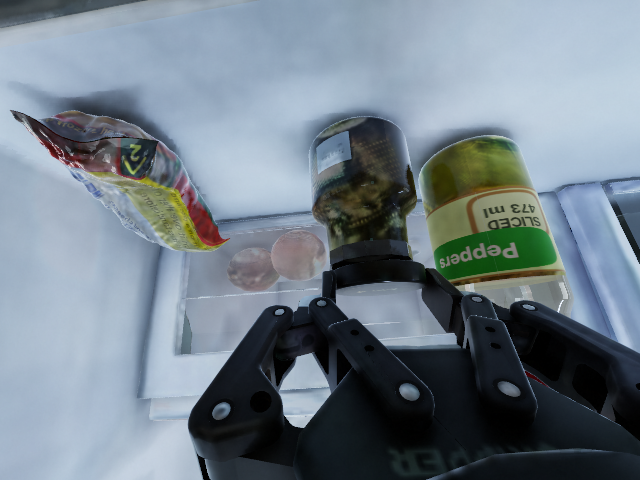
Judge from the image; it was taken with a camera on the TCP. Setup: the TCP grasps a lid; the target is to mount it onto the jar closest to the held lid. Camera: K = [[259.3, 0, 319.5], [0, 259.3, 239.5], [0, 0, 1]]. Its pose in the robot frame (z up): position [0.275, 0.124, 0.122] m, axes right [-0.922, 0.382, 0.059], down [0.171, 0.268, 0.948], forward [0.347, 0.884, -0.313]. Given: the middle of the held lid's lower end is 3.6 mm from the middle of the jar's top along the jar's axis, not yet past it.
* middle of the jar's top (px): [369, 265]
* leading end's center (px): [375, 271]
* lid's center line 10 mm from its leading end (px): [377, 287]
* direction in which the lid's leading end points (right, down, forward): [-0.04, -0.94, 0.33]
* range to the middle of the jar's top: 16.9 cm
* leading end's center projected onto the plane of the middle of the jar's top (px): [375, 266]
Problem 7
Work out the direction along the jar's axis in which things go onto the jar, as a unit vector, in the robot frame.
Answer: [0.00, 0.00, -1.00]
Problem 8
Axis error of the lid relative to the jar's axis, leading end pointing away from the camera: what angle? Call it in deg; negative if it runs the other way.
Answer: 1
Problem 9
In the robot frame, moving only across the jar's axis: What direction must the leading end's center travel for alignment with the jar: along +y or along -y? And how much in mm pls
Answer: Hard to tell from this view: somewhere between 9.0 mm -y and 1.0 mm +y. I'd look again from closer, or from another side.
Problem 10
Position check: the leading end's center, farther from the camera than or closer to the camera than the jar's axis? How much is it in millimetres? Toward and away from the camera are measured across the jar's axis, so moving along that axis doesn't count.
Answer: Hard to tell from this view: somewhere between 3.0 mm closer and 11.0 mm farther. A closer look or another angle would help.
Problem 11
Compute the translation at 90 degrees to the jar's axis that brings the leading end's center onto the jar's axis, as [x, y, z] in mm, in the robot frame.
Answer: [2.4, -4.5, 0.0]
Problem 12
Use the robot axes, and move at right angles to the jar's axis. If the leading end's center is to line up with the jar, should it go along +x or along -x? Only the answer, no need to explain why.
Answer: +x
